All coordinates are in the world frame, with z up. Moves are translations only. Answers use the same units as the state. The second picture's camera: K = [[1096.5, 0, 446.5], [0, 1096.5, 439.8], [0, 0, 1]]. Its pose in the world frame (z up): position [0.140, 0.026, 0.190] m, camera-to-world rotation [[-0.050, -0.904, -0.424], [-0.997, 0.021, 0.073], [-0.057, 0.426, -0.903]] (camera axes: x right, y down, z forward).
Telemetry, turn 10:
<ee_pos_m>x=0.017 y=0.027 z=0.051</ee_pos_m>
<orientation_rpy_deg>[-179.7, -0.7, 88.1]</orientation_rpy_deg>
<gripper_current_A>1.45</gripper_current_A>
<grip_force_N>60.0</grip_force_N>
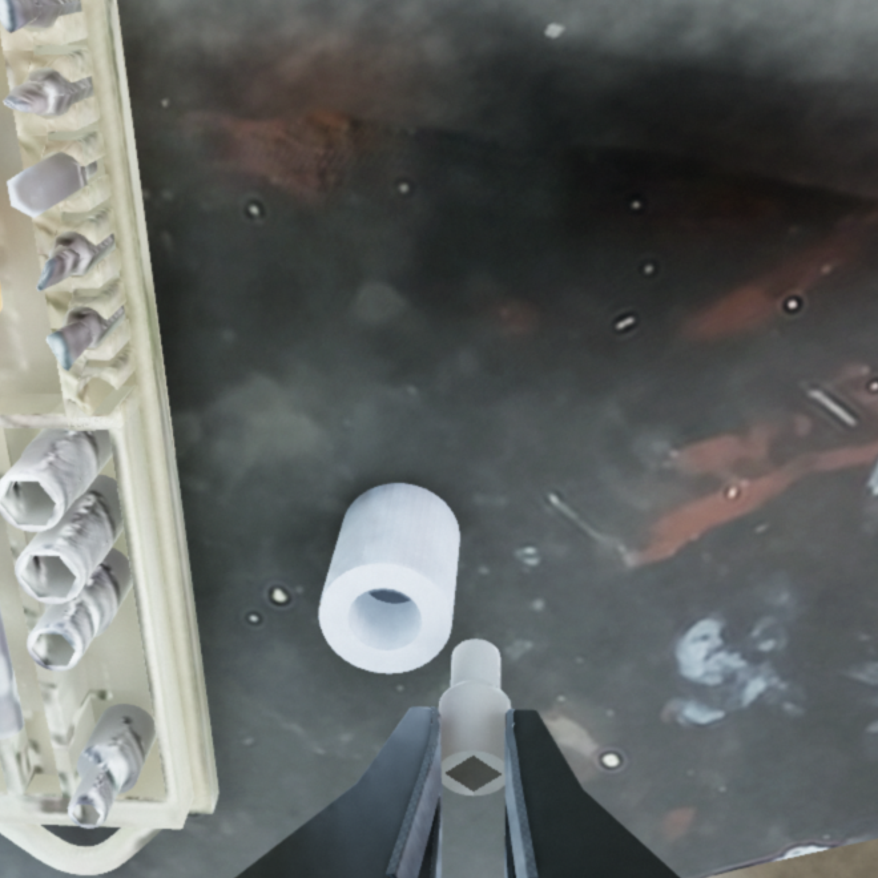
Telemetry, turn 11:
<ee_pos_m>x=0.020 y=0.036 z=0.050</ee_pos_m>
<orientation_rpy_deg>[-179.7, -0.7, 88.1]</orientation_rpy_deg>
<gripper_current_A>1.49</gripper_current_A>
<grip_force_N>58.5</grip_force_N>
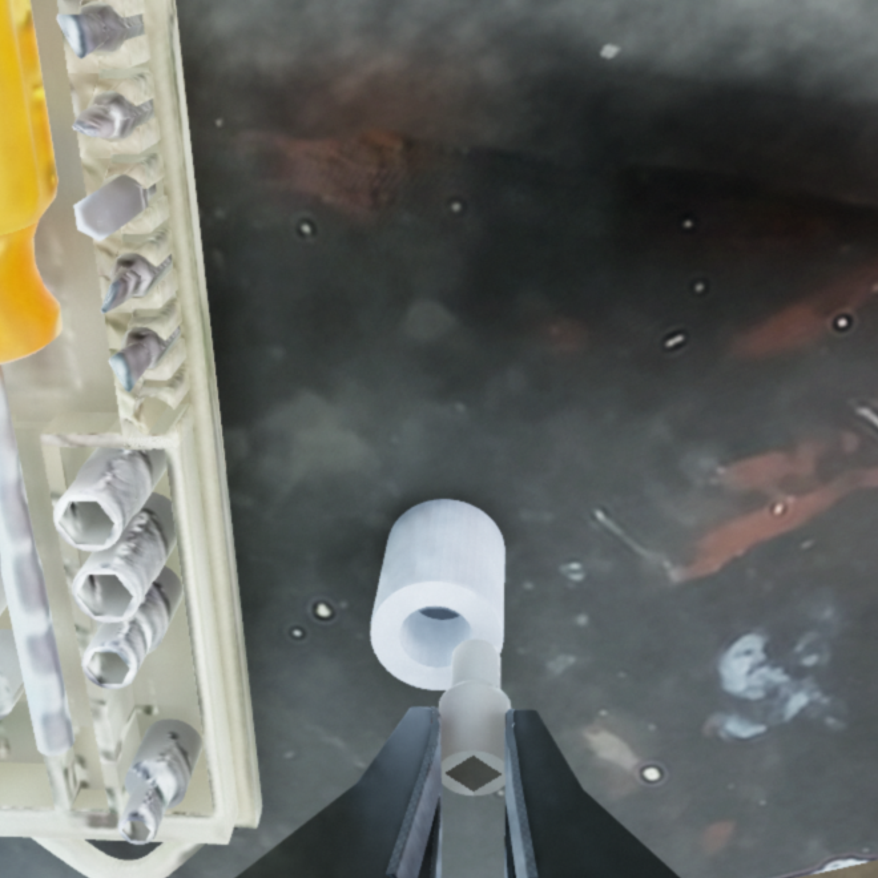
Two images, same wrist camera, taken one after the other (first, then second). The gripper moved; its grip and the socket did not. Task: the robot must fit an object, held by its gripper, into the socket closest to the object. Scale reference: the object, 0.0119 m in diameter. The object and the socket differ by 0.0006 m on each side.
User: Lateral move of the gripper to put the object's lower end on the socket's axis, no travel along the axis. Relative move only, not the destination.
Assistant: x=0.001 y=0.007 z=0.000
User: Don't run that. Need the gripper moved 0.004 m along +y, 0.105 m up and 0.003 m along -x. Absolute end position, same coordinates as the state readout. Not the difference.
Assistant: x=0.017 y=0.040 z=0.155
